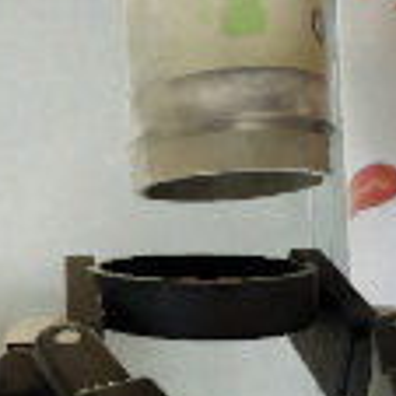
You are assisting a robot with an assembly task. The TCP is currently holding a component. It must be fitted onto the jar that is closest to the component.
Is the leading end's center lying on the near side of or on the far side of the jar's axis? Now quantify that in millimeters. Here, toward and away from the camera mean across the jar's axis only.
Can't tell exactly from this view: somewhere between 20.0 mm to the near side and 0.0 mm. I'd look again from closer, or from another side.
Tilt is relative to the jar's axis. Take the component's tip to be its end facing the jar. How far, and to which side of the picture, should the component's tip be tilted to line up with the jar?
3.4° to the left
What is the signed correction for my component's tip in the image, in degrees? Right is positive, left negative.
-3.4°
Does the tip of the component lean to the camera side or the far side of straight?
It leans to the camera side, by 10.1°.
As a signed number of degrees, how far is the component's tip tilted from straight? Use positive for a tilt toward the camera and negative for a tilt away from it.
+10.1°
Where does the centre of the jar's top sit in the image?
(229, 187)
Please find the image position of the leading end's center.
(199, 265)
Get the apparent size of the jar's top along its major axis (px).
199 px
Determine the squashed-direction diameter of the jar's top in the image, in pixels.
31 px
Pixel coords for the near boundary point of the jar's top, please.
(231, 170)
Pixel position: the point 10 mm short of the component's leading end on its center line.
(199, 309)
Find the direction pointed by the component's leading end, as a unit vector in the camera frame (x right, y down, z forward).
[-0.02, -0.99, -0.14]
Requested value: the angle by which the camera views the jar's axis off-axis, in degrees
81.0°
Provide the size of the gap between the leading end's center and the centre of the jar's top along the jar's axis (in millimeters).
17.4 mm
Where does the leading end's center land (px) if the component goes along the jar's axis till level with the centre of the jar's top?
(195, 187)
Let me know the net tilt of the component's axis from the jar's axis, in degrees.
10.7°
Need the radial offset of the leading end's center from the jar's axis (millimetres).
8.3 mm
